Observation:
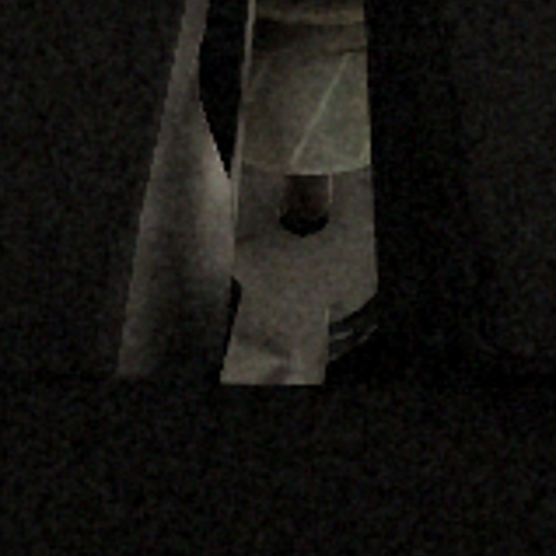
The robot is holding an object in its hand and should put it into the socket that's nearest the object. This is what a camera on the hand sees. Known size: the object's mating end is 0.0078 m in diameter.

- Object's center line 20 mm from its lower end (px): (308, 118)
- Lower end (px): (306, 196)
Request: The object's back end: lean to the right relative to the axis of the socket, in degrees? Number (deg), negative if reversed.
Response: 0
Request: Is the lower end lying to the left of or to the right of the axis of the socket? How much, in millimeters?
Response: 0.4 mm right
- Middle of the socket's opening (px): (303, 211)
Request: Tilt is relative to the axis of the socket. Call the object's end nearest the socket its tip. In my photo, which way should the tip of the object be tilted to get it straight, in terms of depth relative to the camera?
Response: Toward the camera
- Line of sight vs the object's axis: 30 deg
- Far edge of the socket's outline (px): (304, 187)
